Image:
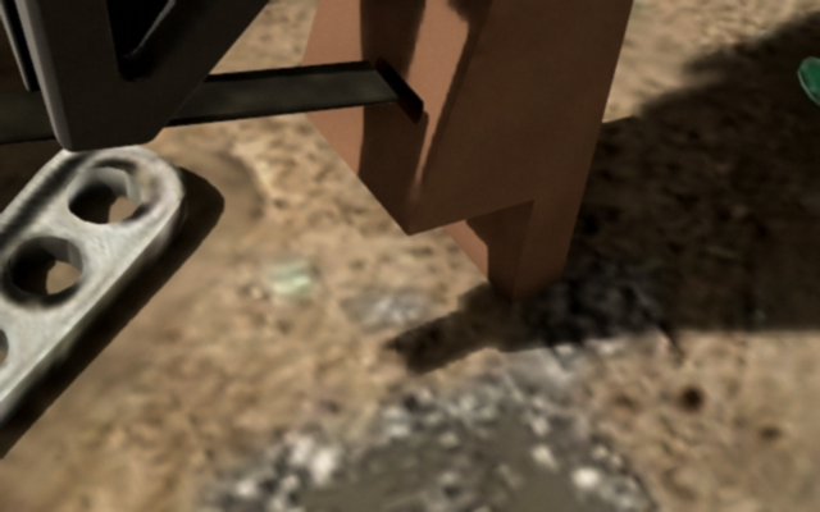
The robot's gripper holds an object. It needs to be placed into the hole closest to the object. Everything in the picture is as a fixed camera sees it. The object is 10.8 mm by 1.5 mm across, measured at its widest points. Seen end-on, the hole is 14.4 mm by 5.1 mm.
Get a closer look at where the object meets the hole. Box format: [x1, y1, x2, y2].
[230, 0, 560, 330]
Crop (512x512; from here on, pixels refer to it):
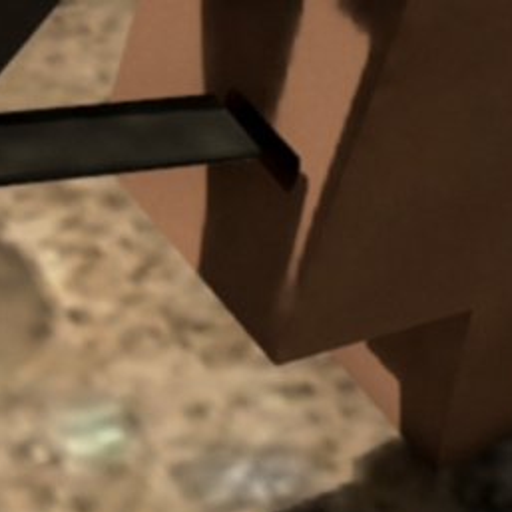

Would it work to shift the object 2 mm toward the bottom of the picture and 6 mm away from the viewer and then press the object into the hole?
Not yet. Tilt the object's rear end 5° toward the bottom of the picture, pivoting on its leading end. Twist it 2° clockwise, as seen from its rear end. Then make that move, and slide it straight in.
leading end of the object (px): [236, 125]
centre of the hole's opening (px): [260, 138]
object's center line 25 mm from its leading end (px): [34, 145]
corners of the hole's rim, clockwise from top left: [230, 81], [303, 161], [290, 196], [219, 116]
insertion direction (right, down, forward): [0.78, -0.24, 0.57]
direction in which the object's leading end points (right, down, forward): [0.82, -0.14, 0.56]
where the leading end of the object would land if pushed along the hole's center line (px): [285, 115]
